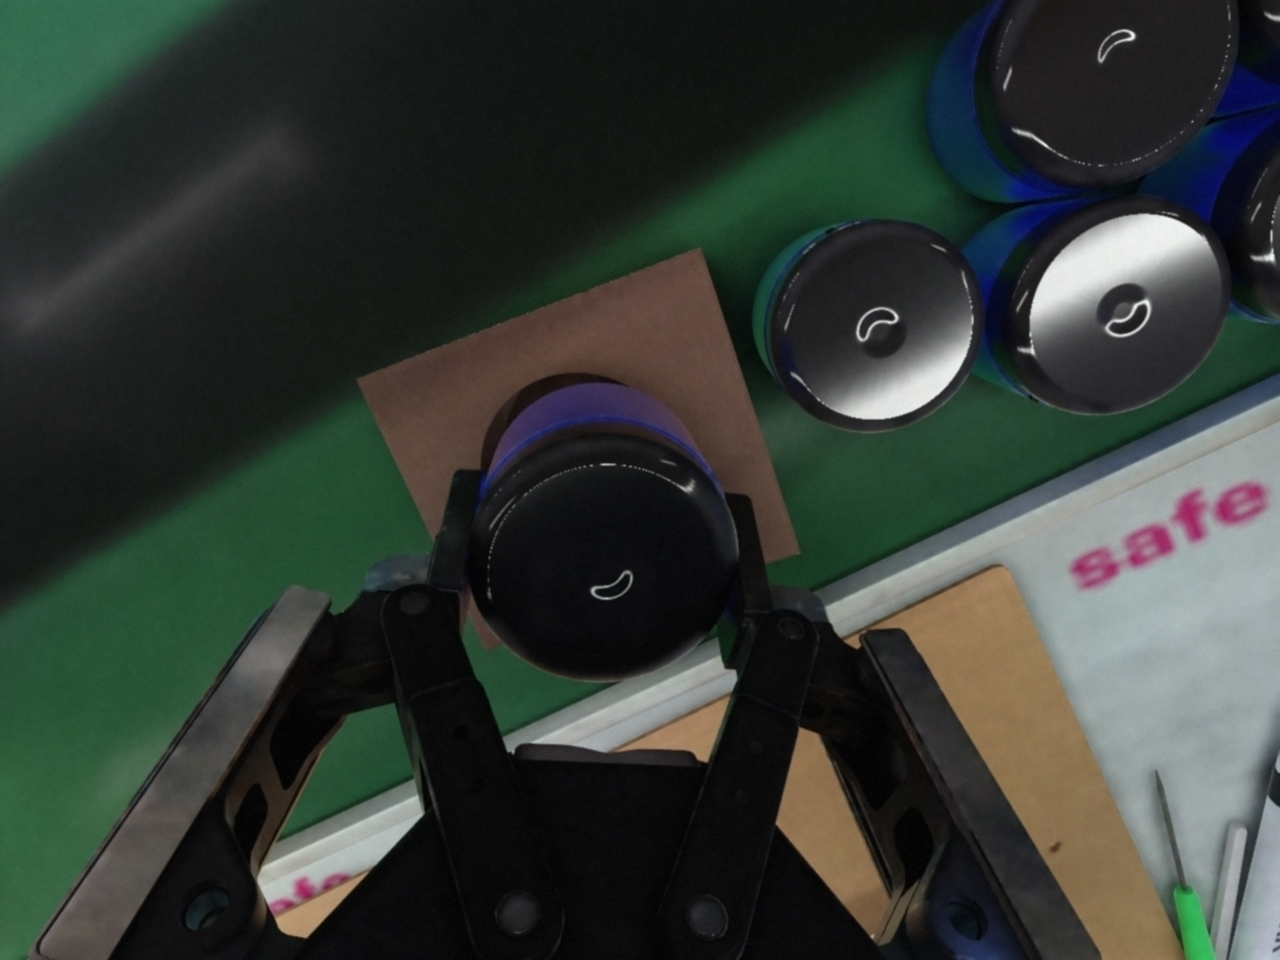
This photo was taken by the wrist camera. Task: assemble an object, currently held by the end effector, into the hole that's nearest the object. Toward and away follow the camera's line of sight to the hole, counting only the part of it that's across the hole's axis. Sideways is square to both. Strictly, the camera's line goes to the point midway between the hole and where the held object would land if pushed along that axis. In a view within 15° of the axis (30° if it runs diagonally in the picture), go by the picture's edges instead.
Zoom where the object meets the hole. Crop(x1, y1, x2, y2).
crop(430, 260, 880, 710)
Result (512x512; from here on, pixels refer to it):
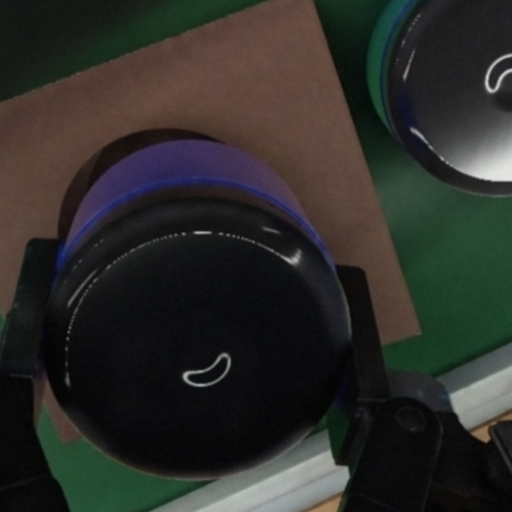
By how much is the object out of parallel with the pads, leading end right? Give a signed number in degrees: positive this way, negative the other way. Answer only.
0
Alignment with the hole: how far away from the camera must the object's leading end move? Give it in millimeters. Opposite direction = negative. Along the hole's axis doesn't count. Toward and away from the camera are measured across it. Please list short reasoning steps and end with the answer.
Leading end at (190, 258), hole at (170, 242)
Gap along the axis ≈ 15.4 mm
Pushed straight in, it lands at (197, 240)
Its miss has a component of 11.7 px toward the camera
Scale that way ≈ 3.62 px/mm
Offset = 11.7 / 3.62 = 3.2 mm
Final answer: 3.2
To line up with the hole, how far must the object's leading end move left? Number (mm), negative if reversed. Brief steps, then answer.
Leading end at (190, 258), hole at (170, 242)
Gap along the axis ≈ 15.4 mm
Pushed straight in, it lands at (197, 240)
Its miss has a component of 24.3 px right
Scale that way ≈ 3.82 px/mm
Offset = 24.3 / 3.82 = 6.4 mm
Final answer: 6.4
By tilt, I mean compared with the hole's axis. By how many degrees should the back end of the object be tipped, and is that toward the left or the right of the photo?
8°, toward the left.
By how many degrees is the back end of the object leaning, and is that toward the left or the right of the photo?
8°, toward the right.
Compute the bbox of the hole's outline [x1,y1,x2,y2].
[58, 128, 284, 347]
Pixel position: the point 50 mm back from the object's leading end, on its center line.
(199, 348)
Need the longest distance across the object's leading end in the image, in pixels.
242 px
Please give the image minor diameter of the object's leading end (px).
227 px
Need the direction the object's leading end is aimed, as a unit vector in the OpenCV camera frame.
[-0.09, -0.33, 0.94]
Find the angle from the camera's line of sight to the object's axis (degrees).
20 degrees
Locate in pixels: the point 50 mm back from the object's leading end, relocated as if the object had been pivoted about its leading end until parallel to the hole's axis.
(161, 341)
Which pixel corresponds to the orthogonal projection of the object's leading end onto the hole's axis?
(162, 260)
